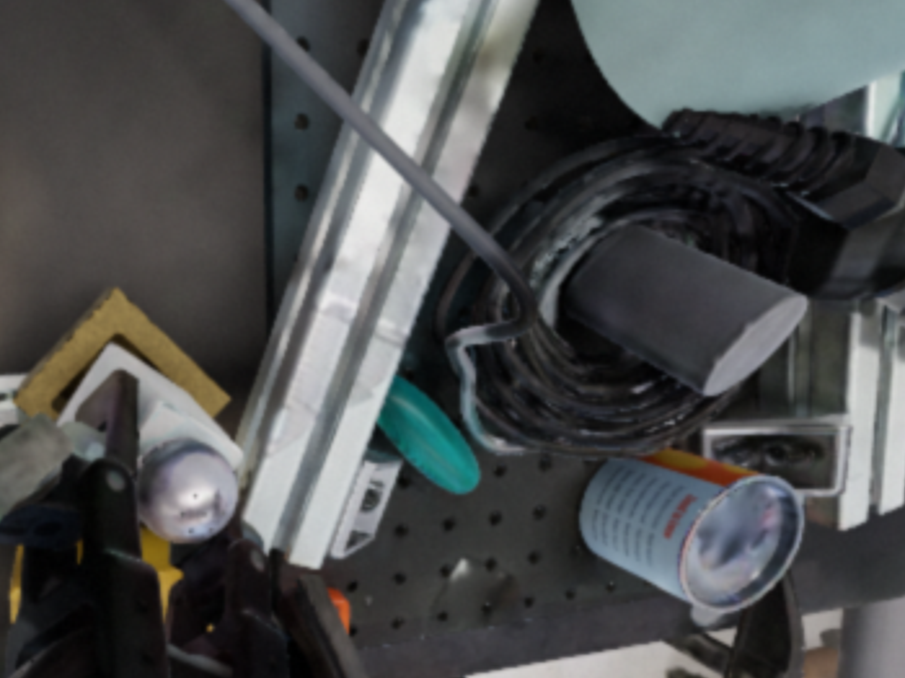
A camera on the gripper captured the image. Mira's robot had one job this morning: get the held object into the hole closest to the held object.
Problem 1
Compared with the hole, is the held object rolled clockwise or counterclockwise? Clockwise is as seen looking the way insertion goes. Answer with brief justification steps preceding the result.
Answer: Across its leading end, its midline runs from (93, 450) to (151, 368)
Matched to the hole, that would run from (87, 447) to (156, 372)
So it's rolled about 8° counterclockwise
Answer: counterclockwise
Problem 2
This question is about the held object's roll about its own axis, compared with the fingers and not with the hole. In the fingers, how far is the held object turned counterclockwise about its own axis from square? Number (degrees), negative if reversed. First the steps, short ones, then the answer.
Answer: Across its leading end, its midline runs from (93, 450) to (151, 368)
Square in the fingers, that would run from (92, 450) to (152, 368)
So it's rolled about 1° counterclockwise
Answer: 1
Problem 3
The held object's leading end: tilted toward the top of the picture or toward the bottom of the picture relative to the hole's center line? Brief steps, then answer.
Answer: Leading end at (122, 409)
50 mm back along its center line: (165, 465)
If it were straight, that would be at (137, 451)
The difference has a component of 16.4 px toward the bottom of the picture
At about 3.65 px/mm, that's 16.4 / 3.65 = 4.5 mm
Its back end leans asin(4.5 / 50) = 5° that way, so its leading end points toward the top of the picture
Answer: up
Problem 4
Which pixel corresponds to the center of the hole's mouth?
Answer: (121, 401)
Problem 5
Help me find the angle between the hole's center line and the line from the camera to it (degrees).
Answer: 12
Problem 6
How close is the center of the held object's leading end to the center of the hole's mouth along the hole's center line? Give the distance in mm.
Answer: Unclear from nearly end-on: probably 0 to 17 mm. A side view would settle it.
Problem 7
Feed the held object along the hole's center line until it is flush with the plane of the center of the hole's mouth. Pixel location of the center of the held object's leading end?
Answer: (120, 404)
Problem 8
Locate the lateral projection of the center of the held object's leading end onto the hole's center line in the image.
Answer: (123, 406)
